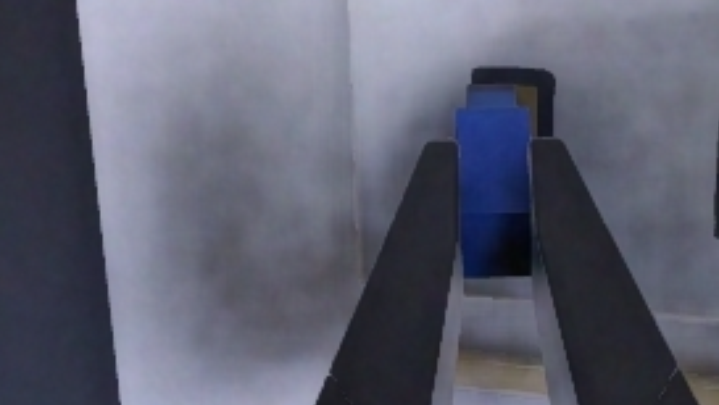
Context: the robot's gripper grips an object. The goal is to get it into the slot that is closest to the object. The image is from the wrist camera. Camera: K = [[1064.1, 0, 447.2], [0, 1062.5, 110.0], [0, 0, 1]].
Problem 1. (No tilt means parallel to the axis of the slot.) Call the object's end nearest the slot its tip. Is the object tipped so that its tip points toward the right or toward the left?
Its tip points toward the left.

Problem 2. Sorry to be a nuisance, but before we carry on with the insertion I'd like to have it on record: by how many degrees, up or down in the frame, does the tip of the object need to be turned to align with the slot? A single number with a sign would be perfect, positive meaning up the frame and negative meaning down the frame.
-12°

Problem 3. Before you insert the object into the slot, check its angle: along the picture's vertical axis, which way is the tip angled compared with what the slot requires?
Up

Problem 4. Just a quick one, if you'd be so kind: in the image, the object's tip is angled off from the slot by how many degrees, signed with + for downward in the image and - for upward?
-12°

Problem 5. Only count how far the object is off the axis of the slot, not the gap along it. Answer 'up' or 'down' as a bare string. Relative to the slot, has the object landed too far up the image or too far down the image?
up

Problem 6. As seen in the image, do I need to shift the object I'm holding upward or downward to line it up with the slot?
downward

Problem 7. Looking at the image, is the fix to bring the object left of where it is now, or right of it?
The fix is to bring it right.
